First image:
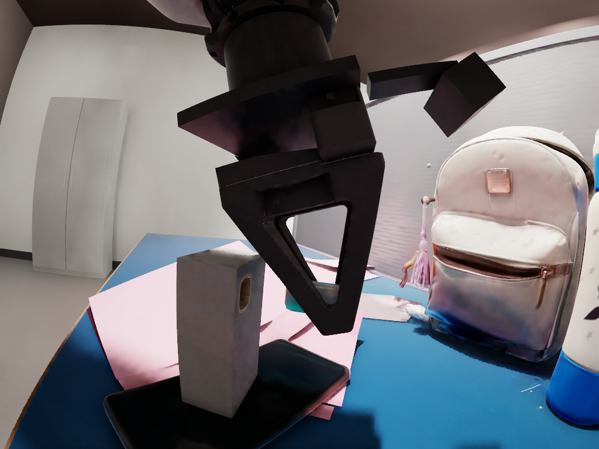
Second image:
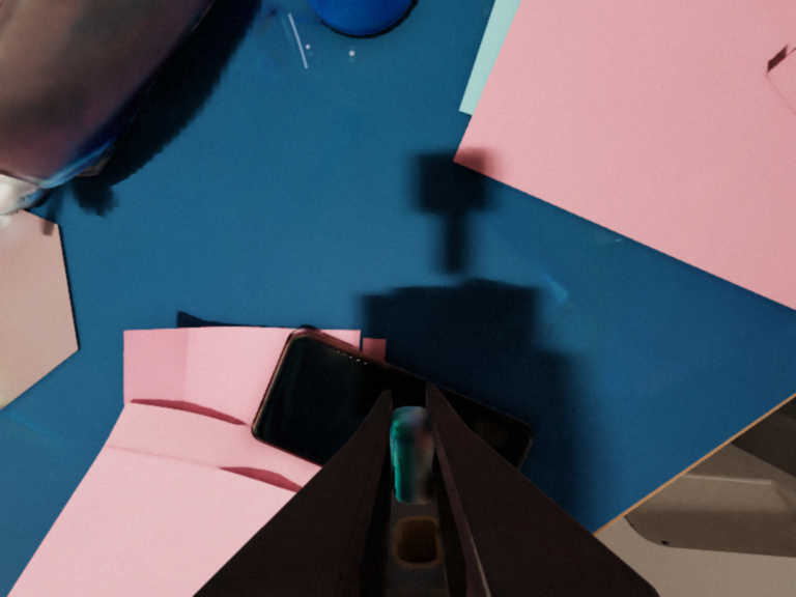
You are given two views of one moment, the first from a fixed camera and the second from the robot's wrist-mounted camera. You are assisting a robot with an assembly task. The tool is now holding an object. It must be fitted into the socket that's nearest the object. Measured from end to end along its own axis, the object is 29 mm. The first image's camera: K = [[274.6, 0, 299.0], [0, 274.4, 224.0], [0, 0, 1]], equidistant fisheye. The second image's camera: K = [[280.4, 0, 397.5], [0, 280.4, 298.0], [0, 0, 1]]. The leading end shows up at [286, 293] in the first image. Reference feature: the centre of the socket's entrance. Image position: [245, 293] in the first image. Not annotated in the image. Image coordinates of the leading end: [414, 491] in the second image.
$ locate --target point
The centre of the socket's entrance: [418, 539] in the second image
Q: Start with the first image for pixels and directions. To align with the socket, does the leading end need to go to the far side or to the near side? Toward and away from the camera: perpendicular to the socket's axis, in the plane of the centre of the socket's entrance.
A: far side

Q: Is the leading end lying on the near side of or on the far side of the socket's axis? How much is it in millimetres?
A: near side, 1 mm

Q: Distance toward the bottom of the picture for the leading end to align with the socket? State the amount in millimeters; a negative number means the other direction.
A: 3

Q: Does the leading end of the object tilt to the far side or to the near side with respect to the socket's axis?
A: far side

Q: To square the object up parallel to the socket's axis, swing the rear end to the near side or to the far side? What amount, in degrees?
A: far side, 3°
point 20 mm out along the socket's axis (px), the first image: [282, 299]
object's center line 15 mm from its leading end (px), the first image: [316, 298]
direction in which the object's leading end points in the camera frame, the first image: [-0.97, -0.10, 0.20]
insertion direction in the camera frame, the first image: [-0.98, -0.11, 0.15]
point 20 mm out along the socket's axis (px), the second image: [413, 488]
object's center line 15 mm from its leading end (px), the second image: [412, 450]
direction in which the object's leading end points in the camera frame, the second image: [0.04, 0.99, 0.10]
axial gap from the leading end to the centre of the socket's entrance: 22 mm
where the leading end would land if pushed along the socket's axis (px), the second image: [419, 549]
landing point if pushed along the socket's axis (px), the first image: [245, 286]

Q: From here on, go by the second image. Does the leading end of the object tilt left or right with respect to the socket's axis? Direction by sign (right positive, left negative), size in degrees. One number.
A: -3

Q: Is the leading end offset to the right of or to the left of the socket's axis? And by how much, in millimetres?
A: 0 mm

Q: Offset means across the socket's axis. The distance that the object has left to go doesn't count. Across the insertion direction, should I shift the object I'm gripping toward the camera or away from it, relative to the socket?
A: I should shift it away from the camera.
